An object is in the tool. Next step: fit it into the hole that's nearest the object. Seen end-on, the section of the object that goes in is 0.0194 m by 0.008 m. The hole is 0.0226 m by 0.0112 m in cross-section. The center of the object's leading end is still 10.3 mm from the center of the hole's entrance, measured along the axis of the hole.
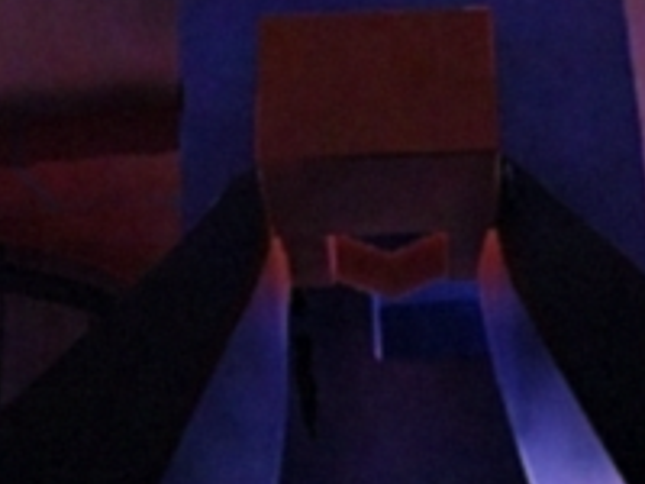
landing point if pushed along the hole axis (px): (395, 310)
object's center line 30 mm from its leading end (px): (380, 140)
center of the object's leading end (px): (393, 285)
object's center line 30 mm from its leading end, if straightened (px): (382, 188)

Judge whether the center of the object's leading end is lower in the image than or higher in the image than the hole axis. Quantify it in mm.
lower, 1 mm
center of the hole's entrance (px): (477, 302)
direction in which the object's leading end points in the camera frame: [0.03, 0.51, 0.86]

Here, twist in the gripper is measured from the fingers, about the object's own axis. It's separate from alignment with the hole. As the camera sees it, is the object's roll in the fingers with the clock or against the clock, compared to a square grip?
with the clock

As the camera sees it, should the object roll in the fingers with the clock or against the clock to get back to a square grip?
against the clock

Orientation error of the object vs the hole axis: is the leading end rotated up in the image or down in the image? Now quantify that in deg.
down, 9°

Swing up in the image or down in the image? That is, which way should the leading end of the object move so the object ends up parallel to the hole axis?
up
